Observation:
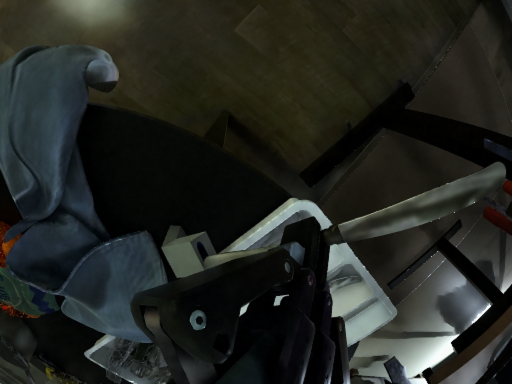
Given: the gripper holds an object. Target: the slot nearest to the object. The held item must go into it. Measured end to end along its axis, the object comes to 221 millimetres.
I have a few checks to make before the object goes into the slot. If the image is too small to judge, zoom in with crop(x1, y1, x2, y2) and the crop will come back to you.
crop(150, 220, 250, 320)
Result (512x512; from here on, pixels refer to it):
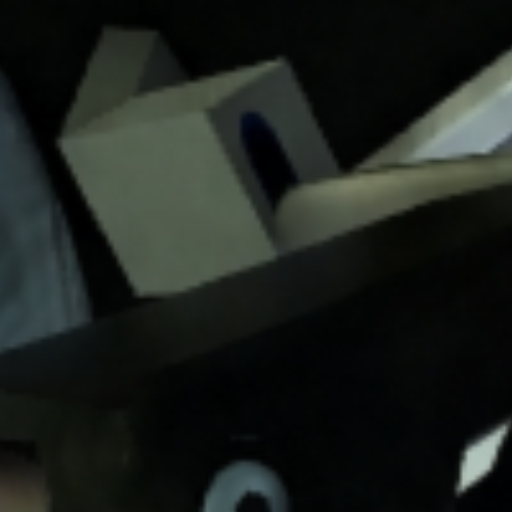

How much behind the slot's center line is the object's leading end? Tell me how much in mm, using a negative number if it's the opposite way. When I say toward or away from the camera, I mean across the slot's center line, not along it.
-4.7

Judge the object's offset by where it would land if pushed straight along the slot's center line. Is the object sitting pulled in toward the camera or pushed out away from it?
Pulled in toward the camera, 4.7 mm.

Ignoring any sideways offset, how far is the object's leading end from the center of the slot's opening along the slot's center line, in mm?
5.4 mm

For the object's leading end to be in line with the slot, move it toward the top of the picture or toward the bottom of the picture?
up

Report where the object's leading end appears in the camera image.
(287, 248)

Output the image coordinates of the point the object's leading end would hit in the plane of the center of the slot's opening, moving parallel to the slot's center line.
(267, 250)
